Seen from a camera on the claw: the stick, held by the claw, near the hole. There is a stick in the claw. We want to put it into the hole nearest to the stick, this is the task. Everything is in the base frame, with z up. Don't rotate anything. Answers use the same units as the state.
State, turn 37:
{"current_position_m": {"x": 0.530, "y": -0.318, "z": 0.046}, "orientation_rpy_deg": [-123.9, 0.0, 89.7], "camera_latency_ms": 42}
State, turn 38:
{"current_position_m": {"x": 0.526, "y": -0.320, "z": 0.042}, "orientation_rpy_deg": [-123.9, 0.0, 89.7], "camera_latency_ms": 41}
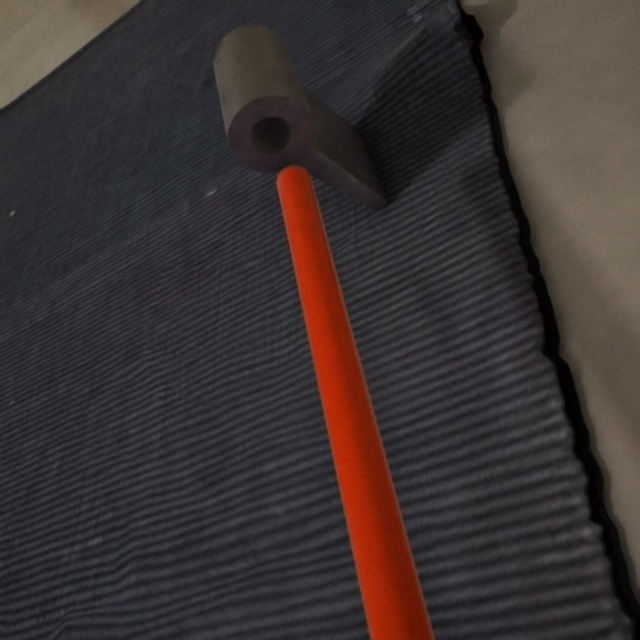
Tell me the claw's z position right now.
0.042
